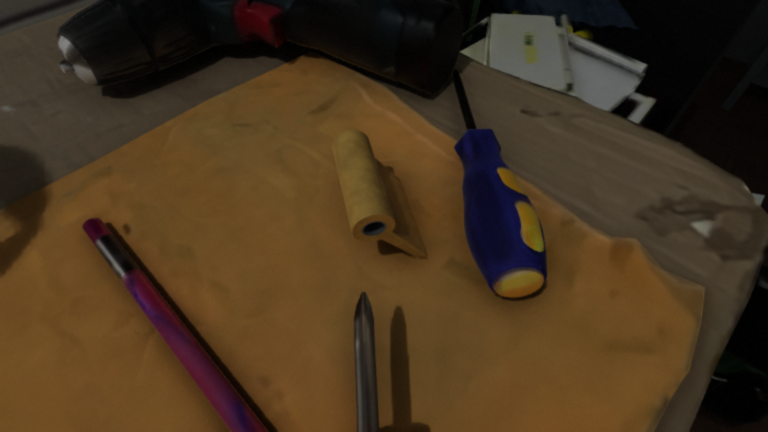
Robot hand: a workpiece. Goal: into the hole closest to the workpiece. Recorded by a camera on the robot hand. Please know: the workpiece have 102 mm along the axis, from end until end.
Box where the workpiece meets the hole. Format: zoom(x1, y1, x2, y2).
zoom(230, 200, 460, 430)
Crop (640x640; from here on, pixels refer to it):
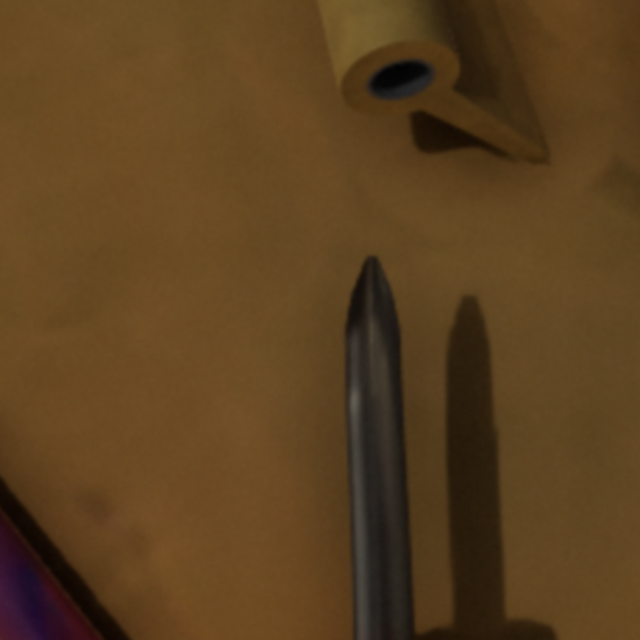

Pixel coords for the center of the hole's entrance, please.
[400, 79]

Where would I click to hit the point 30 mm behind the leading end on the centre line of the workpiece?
[376, 559]

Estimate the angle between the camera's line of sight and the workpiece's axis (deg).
70 deg

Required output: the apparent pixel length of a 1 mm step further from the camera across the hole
4.7

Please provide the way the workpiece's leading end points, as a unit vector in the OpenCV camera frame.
[-0.04, -0.86, 0.51]

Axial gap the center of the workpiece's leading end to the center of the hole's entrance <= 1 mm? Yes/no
No

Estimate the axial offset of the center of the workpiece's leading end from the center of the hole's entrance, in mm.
25.9 mm

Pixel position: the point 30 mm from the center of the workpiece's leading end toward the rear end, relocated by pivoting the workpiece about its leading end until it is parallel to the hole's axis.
[436, 541]

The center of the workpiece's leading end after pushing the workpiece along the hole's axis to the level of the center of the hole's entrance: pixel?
[329, 71]

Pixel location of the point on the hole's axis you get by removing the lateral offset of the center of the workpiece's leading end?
[450, 259]

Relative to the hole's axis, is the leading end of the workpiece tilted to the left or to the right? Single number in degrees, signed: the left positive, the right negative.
-12

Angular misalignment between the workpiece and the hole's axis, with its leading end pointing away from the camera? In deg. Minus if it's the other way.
-7

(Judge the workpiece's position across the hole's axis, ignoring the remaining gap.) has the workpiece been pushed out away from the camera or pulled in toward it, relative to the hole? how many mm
pulled in toward the camera, 5.4 mm

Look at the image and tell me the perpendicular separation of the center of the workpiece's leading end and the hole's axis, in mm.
9.9 mm
